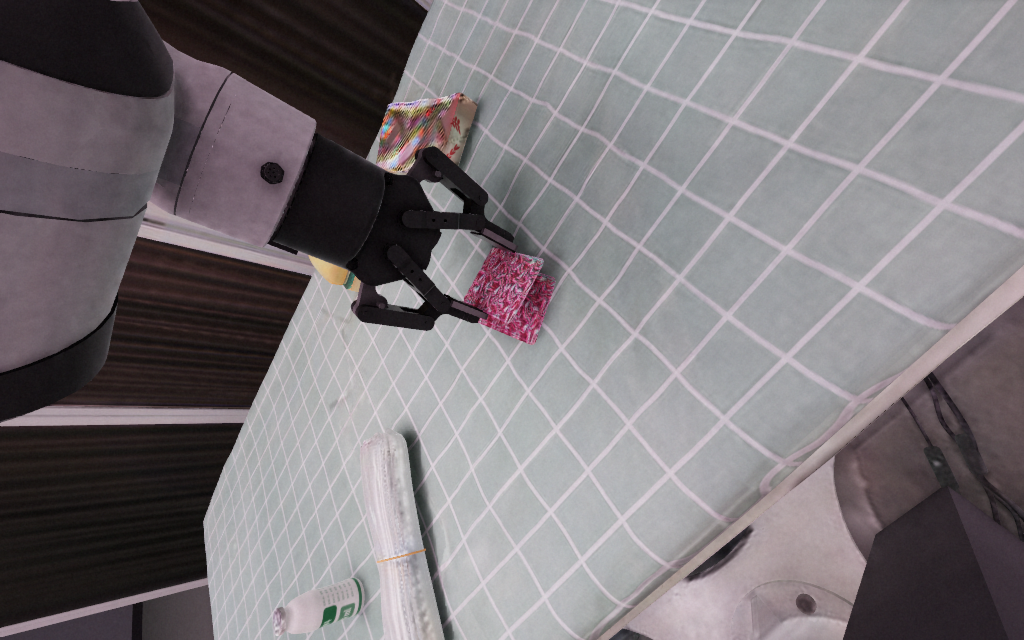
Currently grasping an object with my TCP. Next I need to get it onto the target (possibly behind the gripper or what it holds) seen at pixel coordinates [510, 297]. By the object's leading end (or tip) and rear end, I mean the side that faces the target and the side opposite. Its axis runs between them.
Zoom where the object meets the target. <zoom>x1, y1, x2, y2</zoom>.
<zoom>430, 260, 580, 410</zoom>
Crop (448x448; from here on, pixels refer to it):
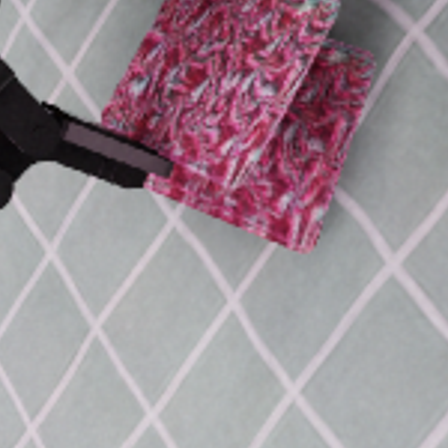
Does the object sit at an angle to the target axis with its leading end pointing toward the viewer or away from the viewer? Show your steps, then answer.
If it were straight, the object would be seen about 47° from end-on
It's seen about 59° from end-on
Its rear end leans 59 - 47 = 12° away from the viewer, so its leading end points toward the viewer
Answer: Toward
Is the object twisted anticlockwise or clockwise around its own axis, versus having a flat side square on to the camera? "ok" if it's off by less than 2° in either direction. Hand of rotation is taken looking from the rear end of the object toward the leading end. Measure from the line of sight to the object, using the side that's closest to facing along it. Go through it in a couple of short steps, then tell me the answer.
Across its leading end, its midline runs from [160, 154] to [224, 45]
Square to the camera, that would run from [157, 152] to [227, 46]
So it's rolled about 5° anticlockwise
Answer: Anticlockwise
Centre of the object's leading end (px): [192, 99]
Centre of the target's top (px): [239, 112]
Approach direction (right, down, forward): [0.68, 0.15, 0.72]
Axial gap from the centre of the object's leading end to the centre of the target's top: 19.4 mm
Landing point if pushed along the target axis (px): [239, 112]
